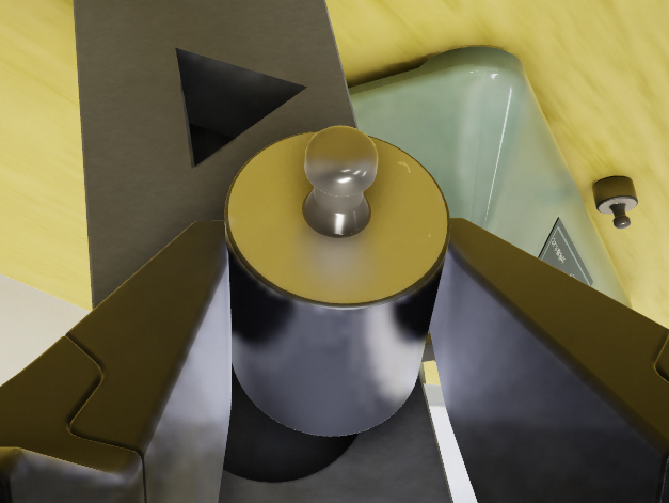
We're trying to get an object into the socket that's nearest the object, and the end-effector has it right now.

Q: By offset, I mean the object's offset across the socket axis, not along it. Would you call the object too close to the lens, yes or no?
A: No

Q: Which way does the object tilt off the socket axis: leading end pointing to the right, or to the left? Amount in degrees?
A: 1° left

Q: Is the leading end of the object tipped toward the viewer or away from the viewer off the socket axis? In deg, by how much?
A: 12° toward

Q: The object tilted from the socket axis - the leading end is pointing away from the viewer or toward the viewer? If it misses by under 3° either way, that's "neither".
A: Toward

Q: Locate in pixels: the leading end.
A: [324, 347]

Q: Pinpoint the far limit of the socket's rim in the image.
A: [272, 280]

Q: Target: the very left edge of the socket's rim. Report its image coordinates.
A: [170, 371]

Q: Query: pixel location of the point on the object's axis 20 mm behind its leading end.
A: [332, 250]

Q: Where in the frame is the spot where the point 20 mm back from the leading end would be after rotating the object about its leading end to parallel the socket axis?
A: [329, 286]

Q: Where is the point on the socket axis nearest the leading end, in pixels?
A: [269, 369]

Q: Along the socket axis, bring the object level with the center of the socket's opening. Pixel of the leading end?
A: [323, 353]
